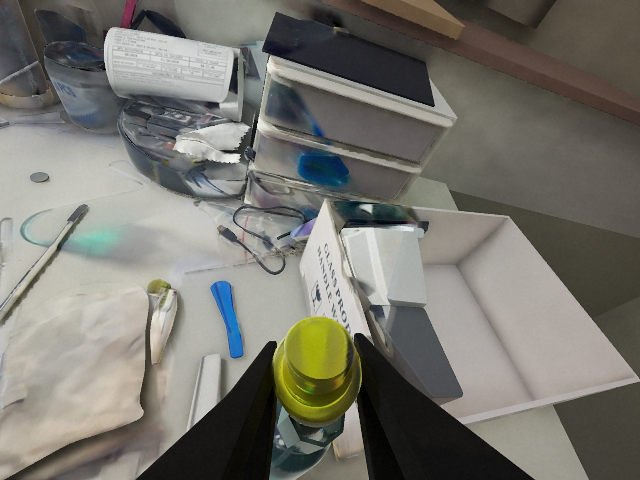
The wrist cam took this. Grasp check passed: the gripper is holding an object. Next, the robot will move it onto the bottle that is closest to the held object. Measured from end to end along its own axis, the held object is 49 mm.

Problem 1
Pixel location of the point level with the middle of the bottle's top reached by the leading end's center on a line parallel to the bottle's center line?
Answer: (307, 389)

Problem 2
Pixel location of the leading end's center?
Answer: (315, 381)

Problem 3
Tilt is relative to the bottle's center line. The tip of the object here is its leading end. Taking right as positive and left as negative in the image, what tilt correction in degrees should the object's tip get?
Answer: -15.2°

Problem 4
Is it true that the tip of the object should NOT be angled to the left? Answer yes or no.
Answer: no

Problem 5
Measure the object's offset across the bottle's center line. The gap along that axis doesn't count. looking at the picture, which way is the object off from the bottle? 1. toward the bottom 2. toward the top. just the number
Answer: 2

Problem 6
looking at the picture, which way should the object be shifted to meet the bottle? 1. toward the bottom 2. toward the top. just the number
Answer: 1

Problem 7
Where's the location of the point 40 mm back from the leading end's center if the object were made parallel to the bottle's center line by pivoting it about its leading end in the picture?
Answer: (356, 340)

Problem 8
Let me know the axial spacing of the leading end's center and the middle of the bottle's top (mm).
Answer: 10.8 mm

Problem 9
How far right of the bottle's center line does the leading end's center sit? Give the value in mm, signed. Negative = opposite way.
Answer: -4.7

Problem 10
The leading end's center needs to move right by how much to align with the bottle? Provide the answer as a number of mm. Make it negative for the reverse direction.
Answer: 4.7

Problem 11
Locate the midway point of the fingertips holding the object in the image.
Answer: (315, 350)

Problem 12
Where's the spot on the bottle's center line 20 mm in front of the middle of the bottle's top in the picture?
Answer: (335, 398)

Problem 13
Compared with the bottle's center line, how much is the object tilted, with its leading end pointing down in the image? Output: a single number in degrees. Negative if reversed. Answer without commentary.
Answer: -7.0

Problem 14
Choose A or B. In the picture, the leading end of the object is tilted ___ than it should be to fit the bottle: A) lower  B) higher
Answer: B
